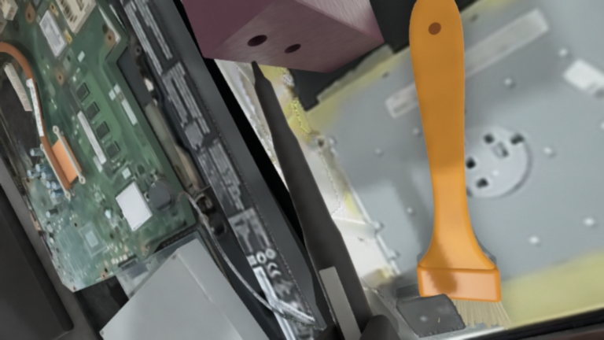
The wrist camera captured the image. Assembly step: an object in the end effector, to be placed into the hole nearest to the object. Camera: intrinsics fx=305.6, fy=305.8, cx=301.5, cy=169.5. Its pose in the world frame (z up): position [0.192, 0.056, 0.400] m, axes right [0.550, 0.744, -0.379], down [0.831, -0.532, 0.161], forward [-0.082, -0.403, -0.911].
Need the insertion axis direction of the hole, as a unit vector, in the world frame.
[-0.97, 0.24, 0.00]

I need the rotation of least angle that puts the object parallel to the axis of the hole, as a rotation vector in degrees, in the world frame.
[2, 7, -4]

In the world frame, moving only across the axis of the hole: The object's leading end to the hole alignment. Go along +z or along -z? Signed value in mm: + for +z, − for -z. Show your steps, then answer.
Move right ≈ 3.0 mm, along [0.22, 0.88, -0.42]
Move to the far side ≈ -0.2 mm, along [-0.10, -0.40, -0.91]
z: 3.0 × -0.42 + -0.2 × -0.91 = -1.1 mm
So: -1.1

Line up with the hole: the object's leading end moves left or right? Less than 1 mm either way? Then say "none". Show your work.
Leading end at (253,62), hole at (257,40)
Gap along the axis ≈ 4.9 mm
Pushed straight in, it lands at (246,45)
Its miss has a component of 11.3 px left
Scale that way ≈ 3.73 px/mm
Offset = 11.3 / 3.73 = 3.0 mm
So: Right

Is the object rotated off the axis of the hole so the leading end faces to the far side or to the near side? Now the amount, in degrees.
8° to the far side

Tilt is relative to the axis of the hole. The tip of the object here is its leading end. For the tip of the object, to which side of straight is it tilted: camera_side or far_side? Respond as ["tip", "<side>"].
["tip", "far_side"]
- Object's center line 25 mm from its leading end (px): (286,147)
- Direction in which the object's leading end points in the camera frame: [-0.37, -0.92, 0.12]
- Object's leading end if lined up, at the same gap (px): (263,58)
